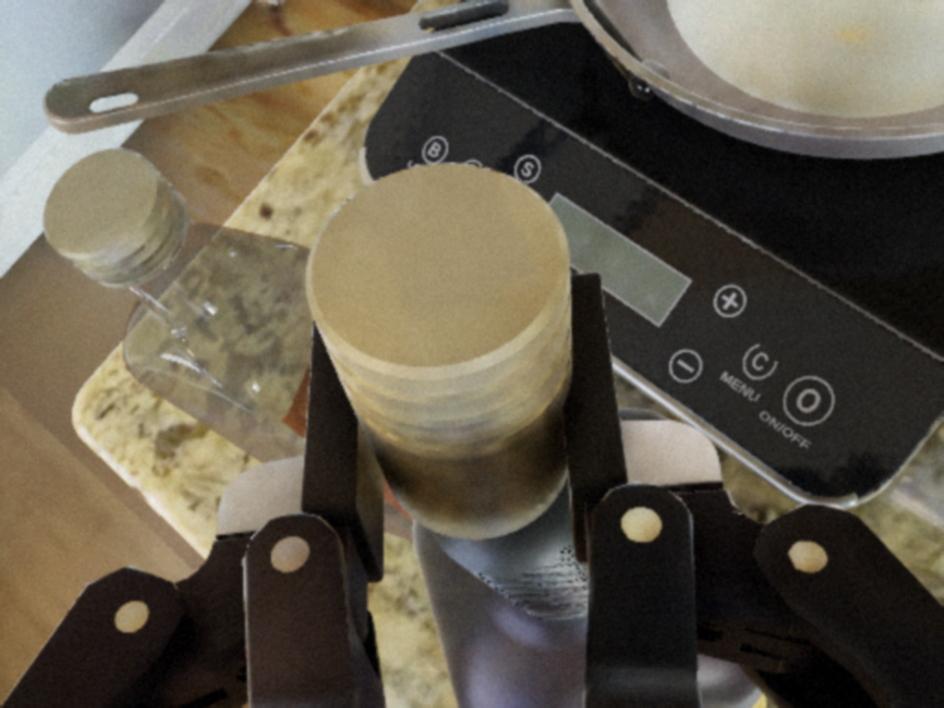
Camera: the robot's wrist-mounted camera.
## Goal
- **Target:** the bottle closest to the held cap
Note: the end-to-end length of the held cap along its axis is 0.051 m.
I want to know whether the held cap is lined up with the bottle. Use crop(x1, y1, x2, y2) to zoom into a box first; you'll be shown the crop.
crop(180, 130, 700, 650)
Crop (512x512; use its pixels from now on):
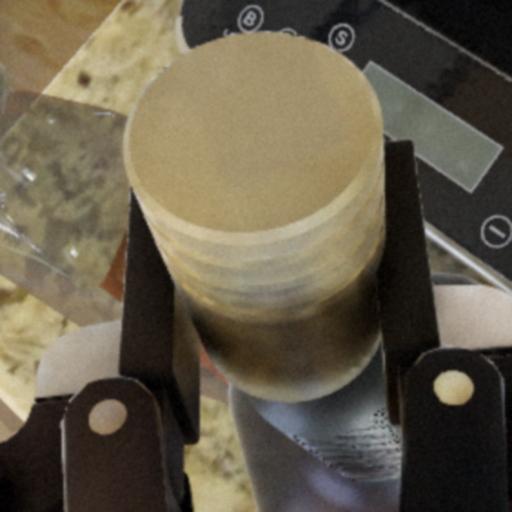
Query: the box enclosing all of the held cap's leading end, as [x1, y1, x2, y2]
[200, 234, 385, 403]
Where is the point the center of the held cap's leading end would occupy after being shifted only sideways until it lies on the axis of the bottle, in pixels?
x=294, y=327
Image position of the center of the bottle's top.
x=317, y=354
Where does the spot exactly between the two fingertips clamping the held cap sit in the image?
x=279, y=195
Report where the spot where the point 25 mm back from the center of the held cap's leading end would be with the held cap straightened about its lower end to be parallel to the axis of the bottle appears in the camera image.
x=247, y=261
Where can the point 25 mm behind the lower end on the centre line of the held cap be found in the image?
x=275, y=237
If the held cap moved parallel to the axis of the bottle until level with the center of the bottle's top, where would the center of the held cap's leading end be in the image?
x=315, y=342
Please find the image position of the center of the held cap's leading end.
x=292, y=314
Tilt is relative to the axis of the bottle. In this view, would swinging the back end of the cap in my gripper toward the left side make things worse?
No
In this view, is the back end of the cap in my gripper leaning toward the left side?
No
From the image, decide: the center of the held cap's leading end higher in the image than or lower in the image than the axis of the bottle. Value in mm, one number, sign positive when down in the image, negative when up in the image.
-2
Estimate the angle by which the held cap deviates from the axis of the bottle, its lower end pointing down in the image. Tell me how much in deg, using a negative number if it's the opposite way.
8
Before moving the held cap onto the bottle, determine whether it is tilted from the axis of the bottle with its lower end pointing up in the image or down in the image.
Down
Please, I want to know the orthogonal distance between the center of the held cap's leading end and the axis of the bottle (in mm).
2
